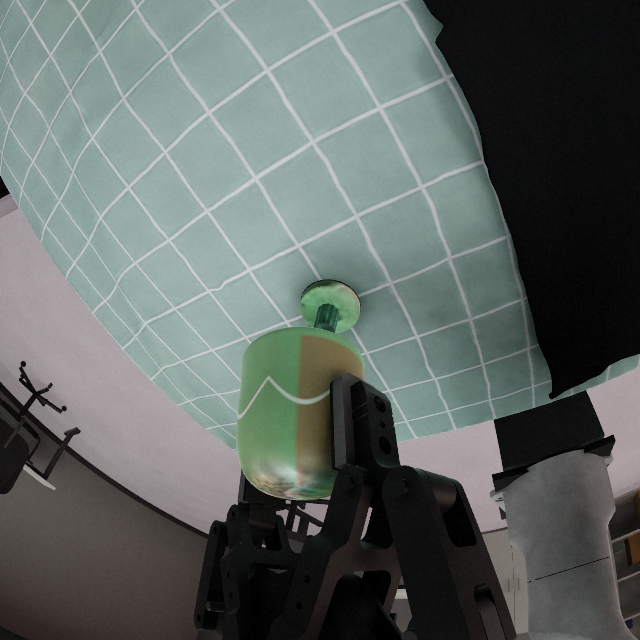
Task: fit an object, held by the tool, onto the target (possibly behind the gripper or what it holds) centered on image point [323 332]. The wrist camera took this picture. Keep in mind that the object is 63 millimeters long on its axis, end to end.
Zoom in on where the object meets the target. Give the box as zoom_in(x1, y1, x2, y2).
zoom_in(240, 270, 420, 450)
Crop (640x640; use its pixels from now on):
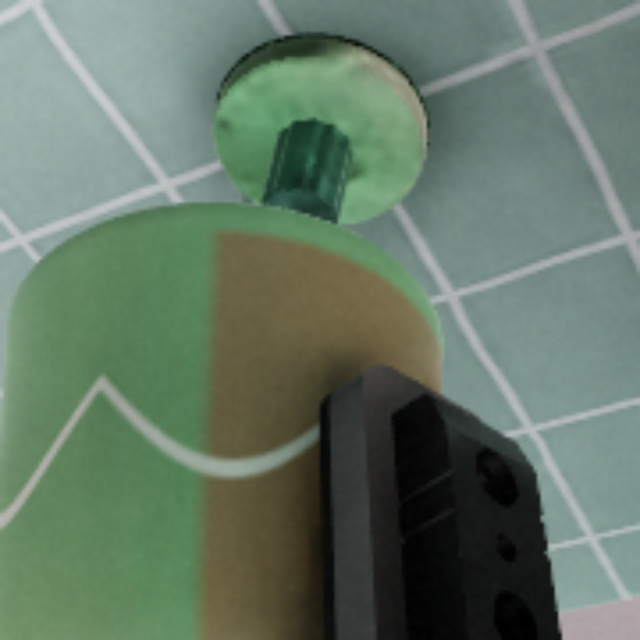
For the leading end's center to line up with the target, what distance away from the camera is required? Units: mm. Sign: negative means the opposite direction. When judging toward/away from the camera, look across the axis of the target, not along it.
3.2
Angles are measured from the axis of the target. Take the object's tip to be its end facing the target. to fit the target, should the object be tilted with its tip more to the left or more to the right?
right
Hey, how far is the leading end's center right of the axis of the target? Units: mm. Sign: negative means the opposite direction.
-5.7
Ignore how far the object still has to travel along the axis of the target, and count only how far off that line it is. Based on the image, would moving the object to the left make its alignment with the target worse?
Yes
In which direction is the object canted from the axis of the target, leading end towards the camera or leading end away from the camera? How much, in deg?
3 deg towards
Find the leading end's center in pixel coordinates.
(223, 353)
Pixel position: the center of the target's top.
(297, 220)
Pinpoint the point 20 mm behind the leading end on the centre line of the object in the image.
(219, 475)
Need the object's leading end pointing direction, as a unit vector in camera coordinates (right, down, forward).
[-0.01, -0.68, 0.73]
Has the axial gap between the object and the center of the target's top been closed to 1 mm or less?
No
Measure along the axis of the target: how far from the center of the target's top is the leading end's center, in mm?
34.8 mm
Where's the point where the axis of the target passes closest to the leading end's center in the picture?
(259, 378)
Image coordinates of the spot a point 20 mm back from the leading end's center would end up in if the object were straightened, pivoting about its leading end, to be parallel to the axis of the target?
(192, 466)
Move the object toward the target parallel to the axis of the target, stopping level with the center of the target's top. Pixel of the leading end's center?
(267, 197)
